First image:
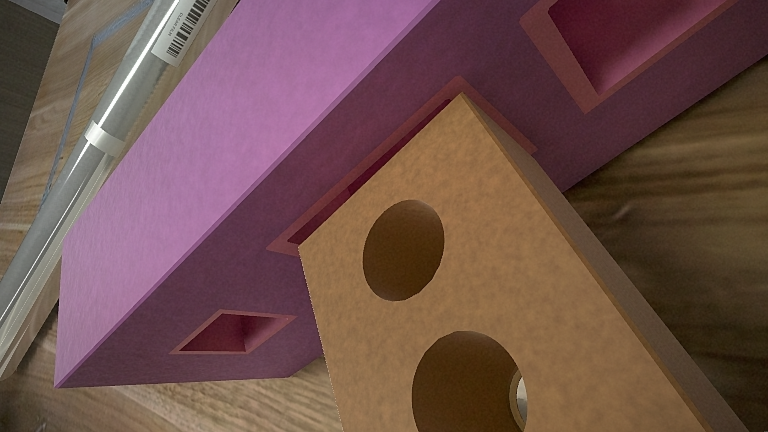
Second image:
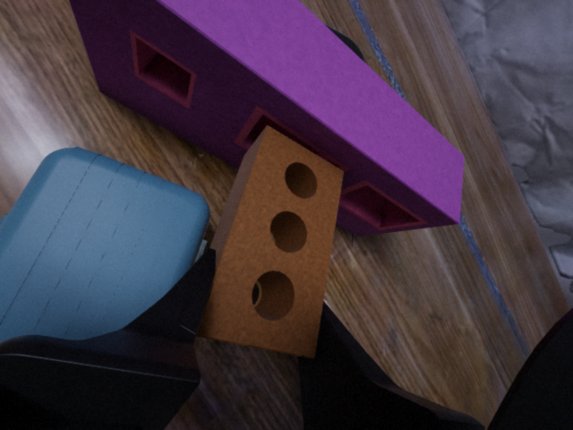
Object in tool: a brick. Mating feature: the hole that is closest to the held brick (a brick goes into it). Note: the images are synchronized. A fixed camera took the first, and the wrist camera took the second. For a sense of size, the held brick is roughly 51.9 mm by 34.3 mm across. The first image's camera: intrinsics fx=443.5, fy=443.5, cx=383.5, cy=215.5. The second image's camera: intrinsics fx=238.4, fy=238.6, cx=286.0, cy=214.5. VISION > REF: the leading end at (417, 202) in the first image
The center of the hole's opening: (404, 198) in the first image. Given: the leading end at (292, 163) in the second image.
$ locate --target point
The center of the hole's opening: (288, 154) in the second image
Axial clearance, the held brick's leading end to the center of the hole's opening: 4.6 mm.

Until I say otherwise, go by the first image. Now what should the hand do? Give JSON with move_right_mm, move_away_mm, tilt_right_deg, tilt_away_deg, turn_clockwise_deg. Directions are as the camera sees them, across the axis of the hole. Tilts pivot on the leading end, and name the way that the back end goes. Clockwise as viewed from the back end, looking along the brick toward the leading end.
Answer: {"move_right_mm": -2.6, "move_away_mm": 3.1, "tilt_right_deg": -1, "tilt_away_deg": 6, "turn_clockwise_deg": 0}
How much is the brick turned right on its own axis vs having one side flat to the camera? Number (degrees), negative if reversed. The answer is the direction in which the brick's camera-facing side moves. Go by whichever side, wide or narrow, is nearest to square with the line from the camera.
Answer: -23
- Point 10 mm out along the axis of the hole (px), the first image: (418, 229)
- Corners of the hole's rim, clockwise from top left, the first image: (285, 241), (448, 97), (518, 156), (375, 263)
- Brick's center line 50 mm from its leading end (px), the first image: (518, 406)
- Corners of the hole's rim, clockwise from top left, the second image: (262, 114), (340, 166), (307, 183), (241, 143)
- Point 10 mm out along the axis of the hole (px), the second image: (283, 168)
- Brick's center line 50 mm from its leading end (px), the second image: (272, 239)
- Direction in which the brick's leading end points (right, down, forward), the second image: [0.22, -0.89, 0.40]
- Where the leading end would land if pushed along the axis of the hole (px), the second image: (295, 156)
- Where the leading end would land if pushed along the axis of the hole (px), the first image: (410, 187)
